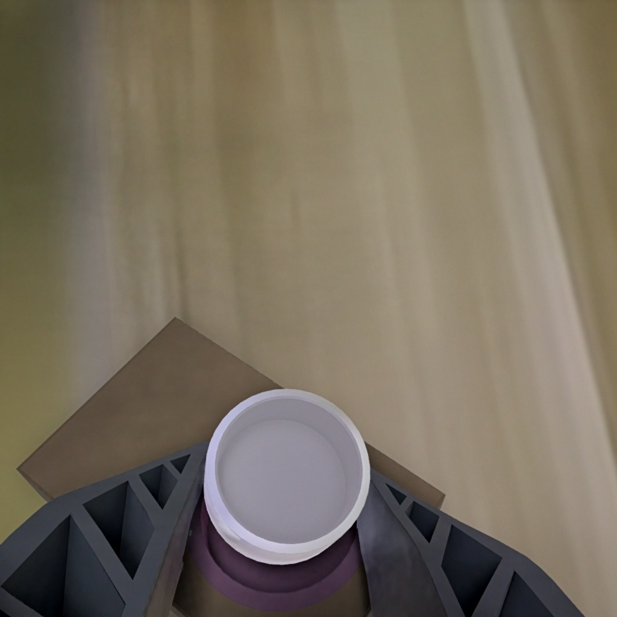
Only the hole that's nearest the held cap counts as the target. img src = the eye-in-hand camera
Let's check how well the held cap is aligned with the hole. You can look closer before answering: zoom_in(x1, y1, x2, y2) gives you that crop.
zoom_in(90, 257, 450, 617)
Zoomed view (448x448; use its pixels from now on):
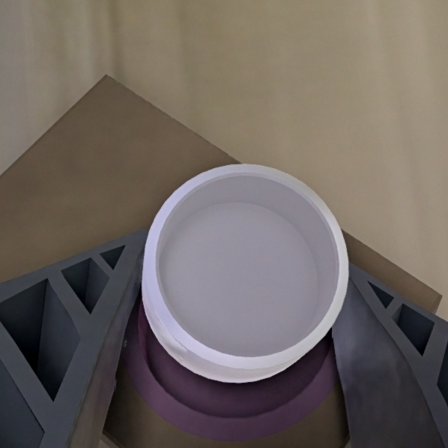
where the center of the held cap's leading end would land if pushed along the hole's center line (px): (238, 299)
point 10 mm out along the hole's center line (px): (232, 290)
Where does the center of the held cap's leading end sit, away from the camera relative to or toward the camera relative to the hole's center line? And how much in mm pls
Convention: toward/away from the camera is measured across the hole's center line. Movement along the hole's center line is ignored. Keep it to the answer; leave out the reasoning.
away, 2.2 mm
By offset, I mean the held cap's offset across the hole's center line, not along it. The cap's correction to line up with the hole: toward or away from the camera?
Toward
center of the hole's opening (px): (236, 314)
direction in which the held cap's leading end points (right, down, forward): [-0.16, 0.46, 0.88]
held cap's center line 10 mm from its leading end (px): (244, 267)
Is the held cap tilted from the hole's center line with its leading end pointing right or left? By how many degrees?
left, 9°
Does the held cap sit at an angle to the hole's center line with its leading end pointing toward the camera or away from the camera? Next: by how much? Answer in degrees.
away, 10°
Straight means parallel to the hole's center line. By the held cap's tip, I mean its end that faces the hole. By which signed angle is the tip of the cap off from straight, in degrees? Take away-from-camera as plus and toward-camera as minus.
+10°
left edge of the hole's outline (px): (138, 331)
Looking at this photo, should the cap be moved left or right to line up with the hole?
It should be moved left.
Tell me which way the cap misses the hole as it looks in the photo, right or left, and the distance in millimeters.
Right, 0.6 millimeters
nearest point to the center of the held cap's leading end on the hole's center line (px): (233, 299)
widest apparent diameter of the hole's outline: 198 px
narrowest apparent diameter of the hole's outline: 191 px
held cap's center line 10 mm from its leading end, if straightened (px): (232, 256)
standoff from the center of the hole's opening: 6.2 mm
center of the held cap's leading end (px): (236, 284)
